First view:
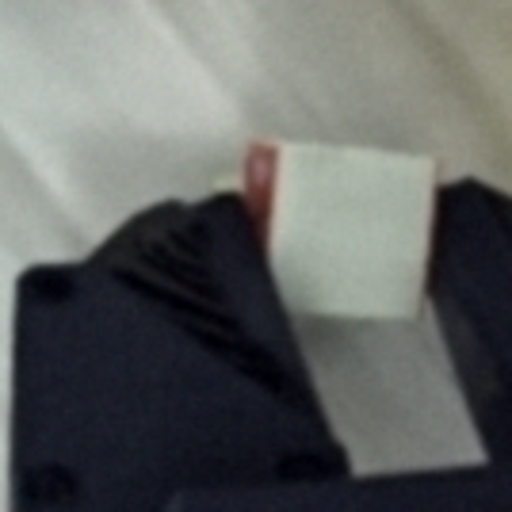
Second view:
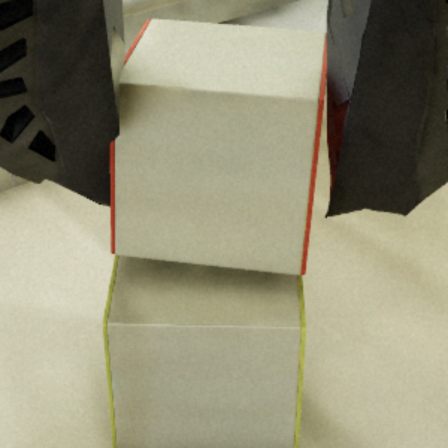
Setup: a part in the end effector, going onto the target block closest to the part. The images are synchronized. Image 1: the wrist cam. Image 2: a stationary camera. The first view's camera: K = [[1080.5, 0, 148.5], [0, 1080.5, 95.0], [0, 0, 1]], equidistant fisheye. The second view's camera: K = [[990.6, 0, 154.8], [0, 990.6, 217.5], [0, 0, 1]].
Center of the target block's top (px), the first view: (303, 261)
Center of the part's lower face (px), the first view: (314, 217)
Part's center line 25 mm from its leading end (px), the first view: (346, 232)
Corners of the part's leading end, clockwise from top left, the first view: (247, 139), (392, 152), (378, 292), (233, 283)
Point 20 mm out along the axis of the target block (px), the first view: (321, 284)
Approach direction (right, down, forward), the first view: [-0.03, -0.06, 1.00]
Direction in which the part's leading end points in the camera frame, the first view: [-0.08, 0.01, 1.00]
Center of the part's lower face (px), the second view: (218, 220)
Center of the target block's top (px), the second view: (206, 267)
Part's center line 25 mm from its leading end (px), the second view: (226, 78)
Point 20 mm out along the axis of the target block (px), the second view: (205, 158)
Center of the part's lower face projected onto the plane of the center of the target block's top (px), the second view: (218, 233)
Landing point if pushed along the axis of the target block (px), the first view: (312, 215)
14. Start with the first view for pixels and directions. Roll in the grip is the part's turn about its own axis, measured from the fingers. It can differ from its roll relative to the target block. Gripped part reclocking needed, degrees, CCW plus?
+6°
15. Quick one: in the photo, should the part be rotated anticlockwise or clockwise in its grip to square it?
It should be rotated anticlockwise in its grip.
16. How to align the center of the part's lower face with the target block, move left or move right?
Left
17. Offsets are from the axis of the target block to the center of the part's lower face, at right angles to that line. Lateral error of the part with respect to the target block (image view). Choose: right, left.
Right
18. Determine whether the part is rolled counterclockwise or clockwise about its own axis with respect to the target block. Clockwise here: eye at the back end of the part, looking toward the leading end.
Clockwise
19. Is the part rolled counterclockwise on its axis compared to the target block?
No
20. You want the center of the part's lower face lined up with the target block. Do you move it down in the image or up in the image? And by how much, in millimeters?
Down, 9.5 mm
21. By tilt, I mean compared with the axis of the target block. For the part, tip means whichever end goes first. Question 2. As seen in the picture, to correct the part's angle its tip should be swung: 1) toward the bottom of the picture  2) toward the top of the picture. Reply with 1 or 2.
2
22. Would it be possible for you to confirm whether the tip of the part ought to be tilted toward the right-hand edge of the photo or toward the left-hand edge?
It ought to be tilted toward the right-hand edge.
